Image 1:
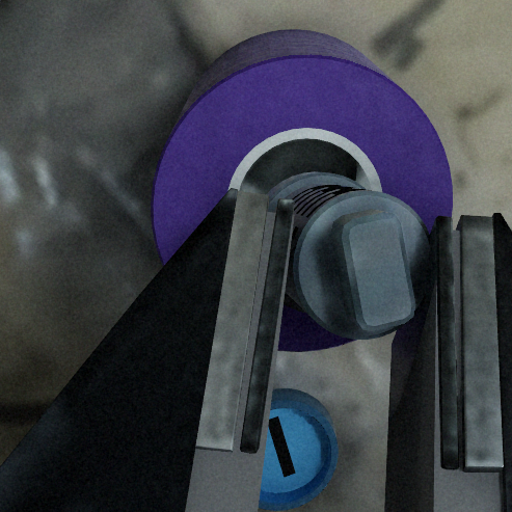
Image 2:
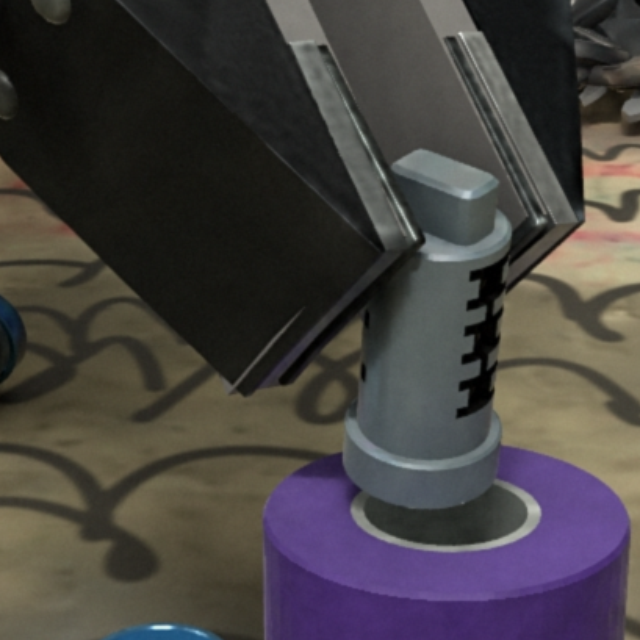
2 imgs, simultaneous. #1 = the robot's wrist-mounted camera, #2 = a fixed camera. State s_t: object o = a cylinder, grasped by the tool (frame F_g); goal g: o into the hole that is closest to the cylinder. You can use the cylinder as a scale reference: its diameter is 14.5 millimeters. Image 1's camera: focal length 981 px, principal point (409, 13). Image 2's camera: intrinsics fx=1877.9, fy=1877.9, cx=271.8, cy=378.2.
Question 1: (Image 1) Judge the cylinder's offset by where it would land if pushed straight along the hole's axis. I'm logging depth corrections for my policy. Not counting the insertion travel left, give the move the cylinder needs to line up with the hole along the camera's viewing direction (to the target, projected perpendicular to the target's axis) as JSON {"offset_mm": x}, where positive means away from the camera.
{"offset_mm": -3}
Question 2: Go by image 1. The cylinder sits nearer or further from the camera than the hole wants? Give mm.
Further, 3 mm.
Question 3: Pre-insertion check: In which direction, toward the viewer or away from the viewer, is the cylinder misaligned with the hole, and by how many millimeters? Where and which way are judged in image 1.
Away from the viewer, 3 mm
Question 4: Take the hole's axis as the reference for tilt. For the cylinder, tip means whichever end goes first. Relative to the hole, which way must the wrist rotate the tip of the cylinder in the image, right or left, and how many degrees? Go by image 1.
Right, 9 degrees
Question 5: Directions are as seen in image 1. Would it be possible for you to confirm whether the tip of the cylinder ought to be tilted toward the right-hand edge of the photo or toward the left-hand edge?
It ought to be tilted toward the right-hand edge.
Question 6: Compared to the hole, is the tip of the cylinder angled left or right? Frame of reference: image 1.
Left.
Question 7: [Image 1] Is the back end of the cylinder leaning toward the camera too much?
Yes
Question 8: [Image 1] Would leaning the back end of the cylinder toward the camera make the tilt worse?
Yes
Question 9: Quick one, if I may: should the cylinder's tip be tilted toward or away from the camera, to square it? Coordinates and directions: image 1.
Toward
